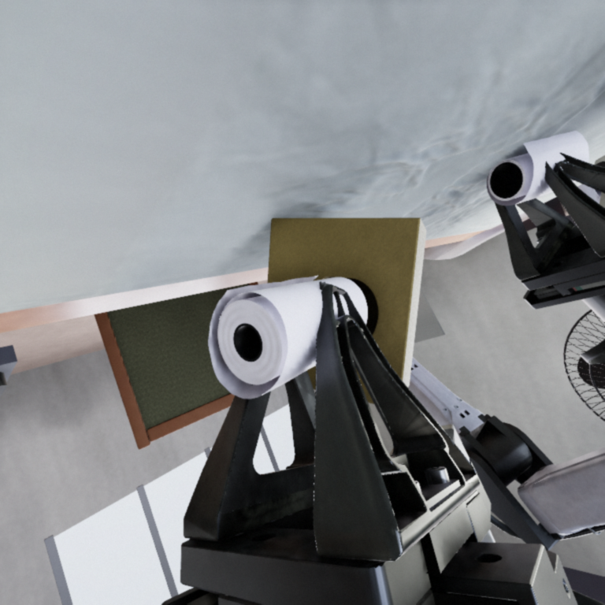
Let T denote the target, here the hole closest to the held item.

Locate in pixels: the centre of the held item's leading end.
[330, 314]
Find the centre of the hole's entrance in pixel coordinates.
[338, 317]
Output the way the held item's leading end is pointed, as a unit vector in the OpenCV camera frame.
[0.55, -0.14, 0.82]
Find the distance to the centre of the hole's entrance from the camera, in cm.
15.2 cm
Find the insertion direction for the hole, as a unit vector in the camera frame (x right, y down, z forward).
[0.42, -0.06, 0.90]
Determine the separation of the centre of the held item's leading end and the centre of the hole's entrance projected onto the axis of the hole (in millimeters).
7.2 mm
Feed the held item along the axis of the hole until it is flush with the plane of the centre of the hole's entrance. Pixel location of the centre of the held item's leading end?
[336, 313]
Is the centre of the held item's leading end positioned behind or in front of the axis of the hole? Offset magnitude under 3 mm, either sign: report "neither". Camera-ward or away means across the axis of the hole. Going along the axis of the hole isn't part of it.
neither
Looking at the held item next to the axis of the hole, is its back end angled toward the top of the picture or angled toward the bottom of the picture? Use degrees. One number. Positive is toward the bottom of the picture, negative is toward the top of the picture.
1.5
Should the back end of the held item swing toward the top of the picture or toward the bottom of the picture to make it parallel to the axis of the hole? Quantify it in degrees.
up, 1.5°
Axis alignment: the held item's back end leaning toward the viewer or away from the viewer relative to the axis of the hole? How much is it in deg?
away, 9.8°
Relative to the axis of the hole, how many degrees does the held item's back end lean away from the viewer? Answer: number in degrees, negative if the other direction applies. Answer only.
9.8
